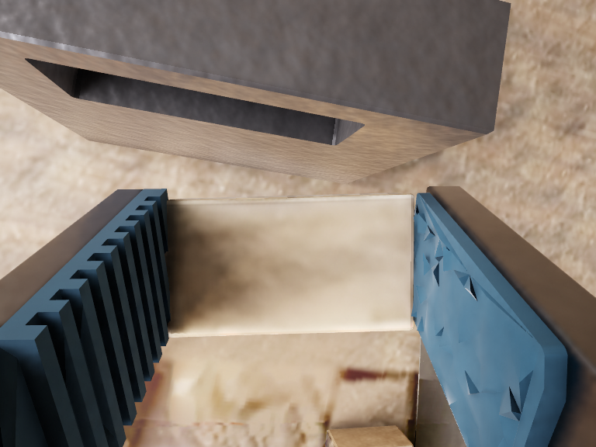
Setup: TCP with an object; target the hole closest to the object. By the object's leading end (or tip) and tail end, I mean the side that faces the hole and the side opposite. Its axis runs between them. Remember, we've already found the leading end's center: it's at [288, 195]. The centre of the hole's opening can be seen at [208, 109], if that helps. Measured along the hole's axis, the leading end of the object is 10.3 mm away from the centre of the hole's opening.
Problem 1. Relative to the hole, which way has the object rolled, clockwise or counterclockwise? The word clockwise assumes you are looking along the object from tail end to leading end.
Counterclockwise
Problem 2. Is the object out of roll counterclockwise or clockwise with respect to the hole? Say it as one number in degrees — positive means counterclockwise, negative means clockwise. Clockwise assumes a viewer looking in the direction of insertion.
+10
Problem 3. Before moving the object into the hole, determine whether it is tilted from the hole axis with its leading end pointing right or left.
Left
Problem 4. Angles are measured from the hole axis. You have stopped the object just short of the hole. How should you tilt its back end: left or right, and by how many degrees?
Left, 11°
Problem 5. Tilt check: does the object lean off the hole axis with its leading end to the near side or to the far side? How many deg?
Near side, 5°
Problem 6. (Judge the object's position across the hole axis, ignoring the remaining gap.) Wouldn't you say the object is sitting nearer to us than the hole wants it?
No
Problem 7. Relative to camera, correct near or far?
Near
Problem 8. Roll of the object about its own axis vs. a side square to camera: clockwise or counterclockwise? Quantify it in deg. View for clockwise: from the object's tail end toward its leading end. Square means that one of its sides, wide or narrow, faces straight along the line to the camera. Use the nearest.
Counterclockwise, 2°
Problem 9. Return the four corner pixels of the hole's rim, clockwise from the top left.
[22, 57], [366, 124], [336, 146], [72, 97]
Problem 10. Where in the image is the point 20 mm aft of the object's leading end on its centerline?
[292, 299]
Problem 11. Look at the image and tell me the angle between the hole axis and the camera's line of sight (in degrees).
76°
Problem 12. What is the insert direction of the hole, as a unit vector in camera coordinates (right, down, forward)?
[0.14, -0.99, 0.03]
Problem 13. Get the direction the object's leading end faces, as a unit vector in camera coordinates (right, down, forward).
[-0.03, -1.00, -0.08]
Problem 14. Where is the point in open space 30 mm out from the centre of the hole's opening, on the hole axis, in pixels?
[179, 299]
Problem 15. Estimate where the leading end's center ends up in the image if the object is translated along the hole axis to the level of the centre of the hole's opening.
[296, 141]
